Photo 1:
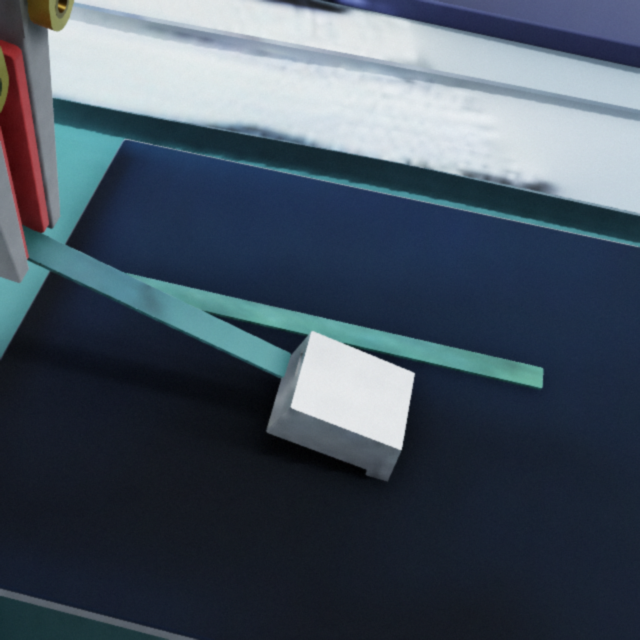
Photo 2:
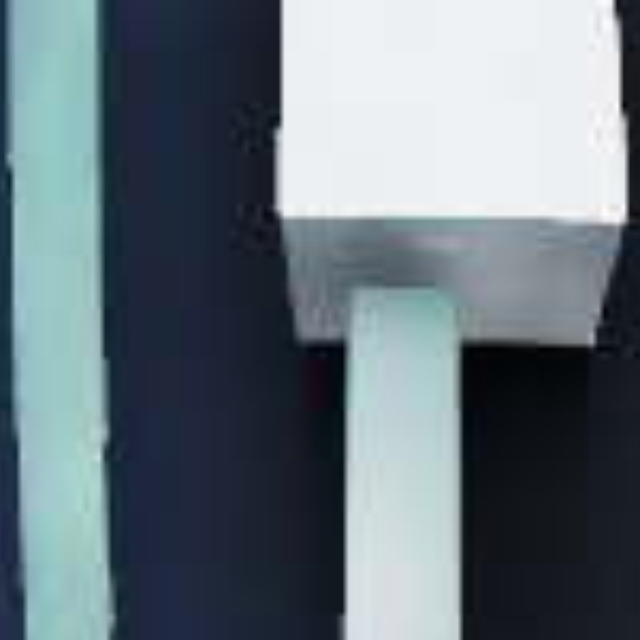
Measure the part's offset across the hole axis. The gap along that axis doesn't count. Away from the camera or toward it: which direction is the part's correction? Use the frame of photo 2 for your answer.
Toward the camera.
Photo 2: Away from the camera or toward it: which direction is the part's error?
Away from the camera.
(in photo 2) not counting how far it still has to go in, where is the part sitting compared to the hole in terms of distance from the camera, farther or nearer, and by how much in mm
farther, 4.8 mm
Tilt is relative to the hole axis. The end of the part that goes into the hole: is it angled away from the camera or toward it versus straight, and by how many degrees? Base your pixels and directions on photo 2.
Away from the camera, 7°
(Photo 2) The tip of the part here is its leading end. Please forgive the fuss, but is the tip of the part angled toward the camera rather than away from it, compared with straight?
No
